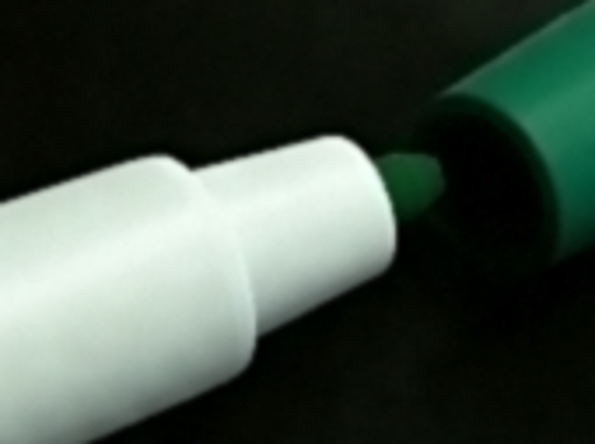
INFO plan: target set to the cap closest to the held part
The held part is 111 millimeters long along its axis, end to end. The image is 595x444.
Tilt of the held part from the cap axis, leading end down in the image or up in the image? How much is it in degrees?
down, 7°

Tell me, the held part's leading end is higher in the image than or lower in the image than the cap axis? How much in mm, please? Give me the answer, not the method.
higher, 2.7 mm

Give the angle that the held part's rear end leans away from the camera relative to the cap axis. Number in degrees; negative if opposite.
6
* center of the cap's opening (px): (479, 189)
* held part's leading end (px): (434, 174)
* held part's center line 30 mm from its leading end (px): (84, 308)
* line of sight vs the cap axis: 54°
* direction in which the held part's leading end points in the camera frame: [0.86, -0.34, 0.39]
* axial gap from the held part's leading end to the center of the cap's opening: 2.6 mm
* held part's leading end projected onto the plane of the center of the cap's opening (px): (458, 161)
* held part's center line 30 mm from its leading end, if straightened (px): (121, 347)
